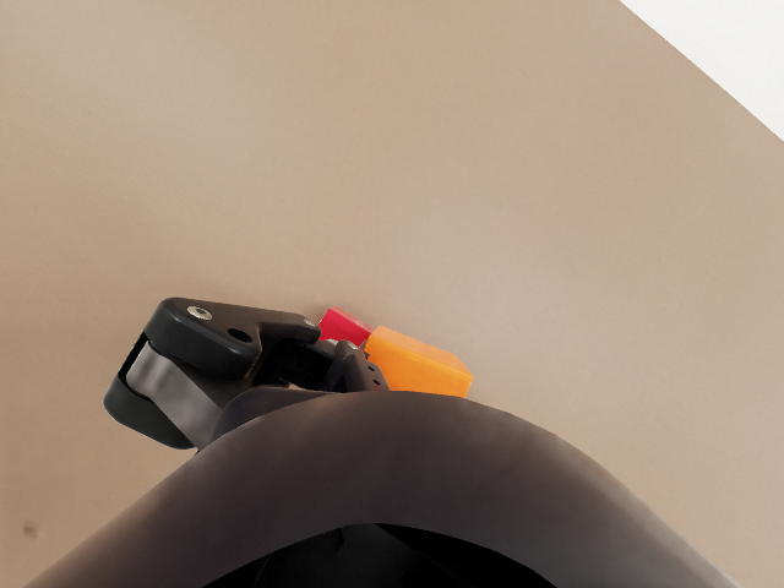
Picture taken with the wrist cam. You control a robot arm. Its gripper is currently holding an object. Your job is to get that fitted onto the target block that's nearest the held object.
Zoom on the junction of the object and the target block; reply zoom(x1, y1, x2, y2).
zoom(270, 238, 620, 588)
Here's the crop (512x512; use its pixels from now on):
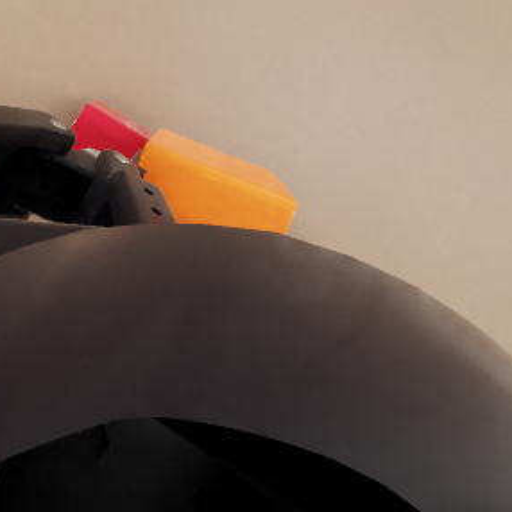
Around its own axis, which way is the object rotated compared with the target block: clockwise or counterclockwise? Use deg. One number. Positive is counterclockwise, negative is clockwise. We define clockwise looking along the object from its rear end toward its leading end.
10
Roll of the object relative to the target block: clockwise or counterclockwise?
counterclockwise
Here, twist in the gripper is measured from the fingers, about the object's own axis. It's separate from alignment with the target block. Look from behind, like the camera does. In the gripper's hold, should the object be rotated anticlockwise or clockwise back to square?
It should be rotated clockwise by 11 degrees.
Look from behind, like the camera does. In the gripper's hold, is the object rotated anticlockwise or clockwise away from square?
It's rotated anticlockwise by 11 degrees.
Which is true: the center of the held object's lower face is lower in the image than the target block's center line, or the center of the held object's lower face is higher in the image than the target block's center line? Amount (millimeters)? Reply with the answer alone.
lower, 9 mm
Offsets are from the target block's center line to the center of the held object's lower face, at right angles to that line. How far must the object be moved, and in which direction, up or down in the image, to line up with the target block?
9 mm up
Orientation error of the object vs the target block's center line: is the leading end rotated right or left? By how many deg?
right, 9°
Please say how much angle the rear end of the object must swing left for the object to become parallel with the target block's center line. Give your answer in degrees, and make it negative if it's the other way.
-9
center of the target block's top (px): (105, 181)
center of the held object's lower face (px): (194, 205)
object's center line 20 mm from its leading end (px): (193, 219)
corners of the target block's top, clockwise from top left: (86, 101), (184, 160), (124, 260), (23, 202)
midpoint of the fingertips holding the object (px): (195, 212)
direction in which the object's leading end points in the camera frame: [0.05, 0.01, 1.00]
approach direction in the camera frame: [-0.11, 0.01, 0.99]
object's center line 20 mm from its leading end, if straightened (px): (202, 220)
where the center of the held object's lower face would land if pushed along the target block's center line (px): (192, 200)
